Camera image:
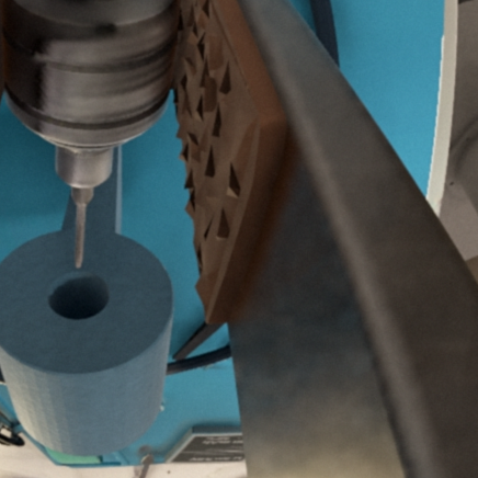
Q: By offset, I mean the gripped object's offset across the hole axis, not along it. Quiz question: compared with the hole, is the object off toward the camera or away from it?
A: Away from it

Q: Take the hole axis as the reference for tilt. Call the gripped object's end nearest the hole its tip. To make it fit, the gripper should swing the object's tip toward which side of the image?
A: Right

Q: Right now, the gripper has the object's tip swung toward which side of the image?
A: Left

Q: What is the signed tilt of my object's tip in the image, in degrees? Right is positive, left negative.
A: -5°
